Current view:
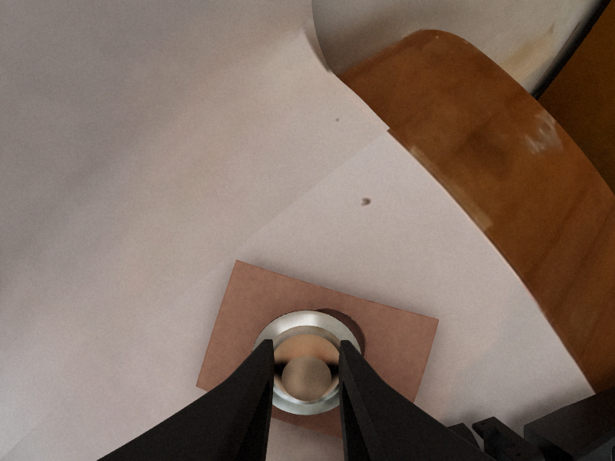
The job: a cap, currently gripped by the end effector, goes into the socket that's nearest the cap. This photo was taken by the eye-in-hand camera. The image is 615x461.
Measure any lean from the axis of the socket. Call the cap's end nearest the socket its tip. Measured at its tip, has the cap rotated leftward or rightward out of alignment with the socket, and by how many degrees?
Leftward, 5°
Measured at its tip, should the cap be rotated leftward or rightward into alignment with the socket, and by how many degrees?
Rightward, 5°
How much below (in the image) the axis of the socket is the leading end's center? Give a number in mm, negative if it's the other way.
0.4
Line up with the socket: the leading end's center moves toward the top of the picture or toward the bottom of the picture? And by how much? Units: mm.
Up, 0.4 mm
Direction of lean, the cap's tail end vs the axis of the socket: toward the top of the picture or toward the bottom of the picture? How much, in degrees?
Down, 6 deg
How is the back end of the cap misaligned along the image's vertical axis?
Tilted down
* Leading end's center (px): [306, 363]
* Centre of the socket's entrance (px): [323, 351]
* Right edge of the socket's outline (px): [367, 350]
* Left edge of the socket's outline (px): [280, 350]
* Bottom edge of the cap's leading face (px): [306, 413]
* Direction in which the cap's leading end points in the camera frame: [-0.01, 0.16, 0.99]
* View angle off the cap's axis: 16 deg
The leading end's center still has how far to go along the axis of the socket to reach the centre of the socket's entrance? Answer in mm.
Hard to tell from nearly end-on: roughly 35 to 52 mm. A side view would help.
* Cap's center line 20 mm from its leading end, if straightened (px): [301, 372]
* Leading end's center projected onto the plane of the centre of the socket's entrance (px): [312, 351]
